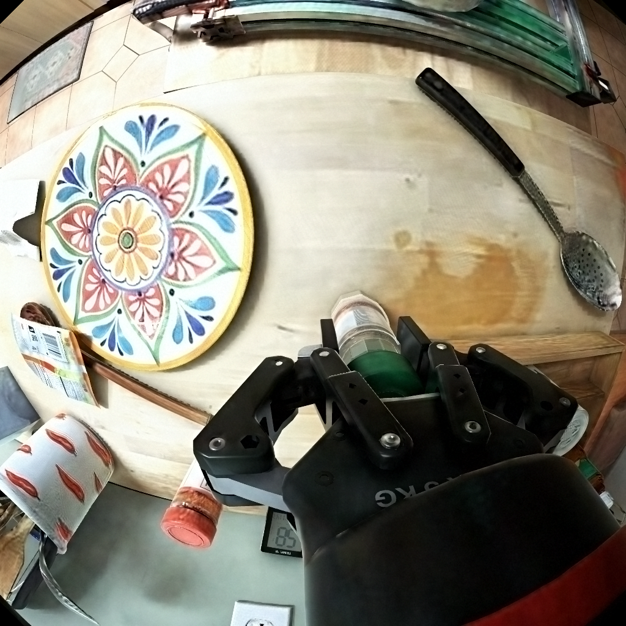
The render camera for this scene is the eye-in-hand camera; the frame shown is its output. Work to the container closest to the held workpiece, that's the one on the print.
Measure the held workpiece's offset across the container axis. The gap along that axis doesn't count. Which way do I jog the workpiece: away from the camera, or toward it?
away
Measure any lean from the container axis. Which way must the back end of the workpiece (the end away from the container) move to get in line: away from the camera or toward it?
Toward it
